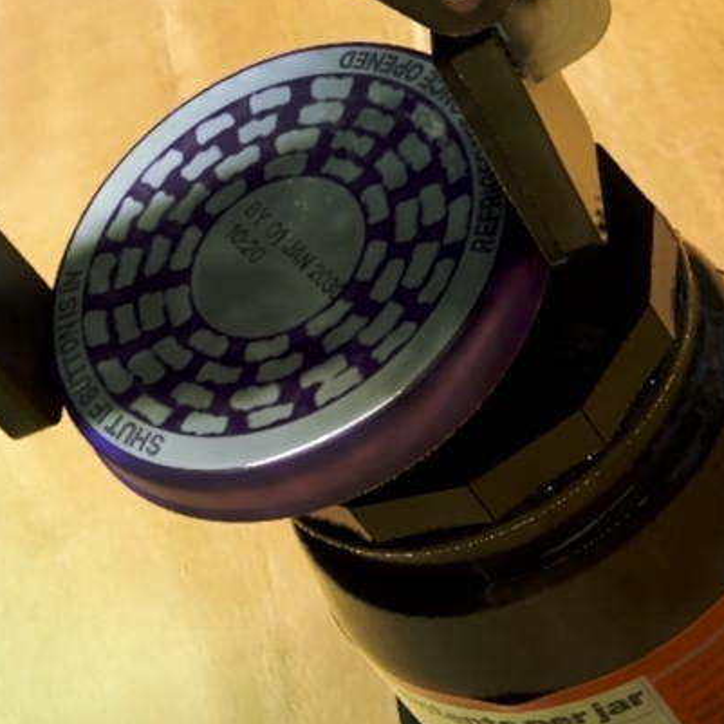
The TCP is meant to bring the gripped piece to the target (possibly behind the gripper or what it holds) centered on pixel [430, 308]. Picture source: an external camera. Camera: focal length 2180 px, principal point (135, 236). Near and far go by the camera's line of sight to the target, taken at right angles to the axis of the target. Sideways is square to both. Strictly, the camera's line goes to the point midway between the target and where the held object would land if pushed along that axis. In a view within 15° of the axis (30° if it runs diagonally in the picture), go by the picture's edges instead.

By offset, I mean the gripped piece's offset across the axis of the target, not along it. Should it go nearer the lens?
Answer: Yes
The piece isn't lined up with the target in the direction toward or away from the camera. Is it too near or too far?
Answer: Too far
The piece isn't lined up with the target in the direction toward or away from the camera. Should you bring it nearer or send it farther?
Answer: Nearer
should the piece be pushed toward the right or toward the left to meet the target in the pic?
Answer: toward the right
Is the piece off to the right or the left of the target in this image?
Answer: The left
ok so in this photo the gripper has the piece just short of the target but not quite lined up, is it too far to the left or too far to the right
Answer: too far to the left
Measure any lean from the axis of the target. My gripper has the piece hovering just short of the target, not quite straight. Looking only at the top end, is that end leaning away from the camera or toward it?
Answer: Toward the camera.
